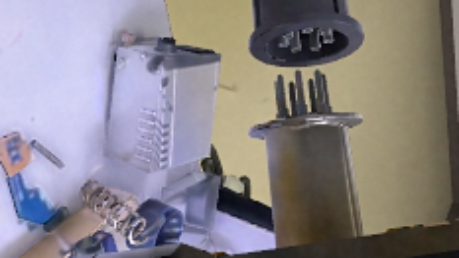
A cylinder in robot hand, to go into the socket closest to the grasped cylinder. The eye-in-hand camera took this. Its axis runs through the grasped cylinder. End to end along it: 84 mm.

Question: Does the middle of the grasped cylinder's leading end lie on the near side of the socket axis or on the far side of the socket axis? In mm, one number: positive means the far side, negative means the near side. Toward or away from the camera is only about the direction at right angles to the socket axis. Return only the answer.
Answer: +4
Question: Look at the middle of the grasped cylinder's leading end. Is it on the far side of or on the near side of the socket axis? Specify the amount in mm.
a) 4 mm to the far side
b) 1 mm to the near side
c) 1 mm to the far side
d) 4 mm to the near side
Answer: a
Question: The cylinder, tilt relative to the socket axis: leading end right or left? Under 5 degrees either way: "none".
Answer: none
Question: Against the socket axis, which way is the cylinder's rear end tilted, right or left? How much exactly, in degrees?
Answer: 1 degree right
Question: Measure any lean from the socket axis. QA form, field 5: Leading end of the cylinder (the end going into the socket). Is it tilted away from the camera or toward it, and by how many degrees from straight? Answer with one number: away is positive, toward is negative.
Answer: -6°
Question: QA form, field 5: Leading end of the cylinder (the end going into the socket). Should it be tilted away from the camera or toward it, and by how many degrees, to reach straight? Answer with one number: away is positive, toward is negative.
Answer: 6°
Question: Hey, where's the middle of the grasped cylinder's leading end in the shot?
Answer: [299, 75]
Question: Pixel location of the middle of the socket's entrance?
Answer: [307, 46]
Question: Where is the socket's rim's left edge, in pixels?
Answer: [266, 50]
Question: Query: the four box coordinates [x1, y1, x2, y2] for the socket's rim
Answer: [266, 29, 347, 61]
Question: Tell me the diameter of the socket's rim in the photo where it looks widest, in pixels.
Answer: 82
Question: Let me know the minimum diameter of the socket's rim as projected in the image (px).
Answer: 32
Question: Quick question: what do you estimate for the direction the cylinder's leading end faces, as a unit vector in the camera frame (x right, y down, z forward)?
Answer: [-0.12, -0.94, 0.33]
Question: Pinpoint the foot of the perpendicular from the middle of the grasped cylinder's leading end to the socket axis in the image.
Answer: [309, 69]
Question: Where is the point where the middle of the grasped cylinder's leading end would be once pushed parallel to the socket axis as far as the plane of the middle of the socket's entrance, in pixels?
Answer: [297, 52]
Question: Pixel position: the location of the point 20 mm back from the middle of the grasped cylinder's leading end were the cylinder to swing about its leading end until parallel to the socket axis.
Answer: [307, 152]
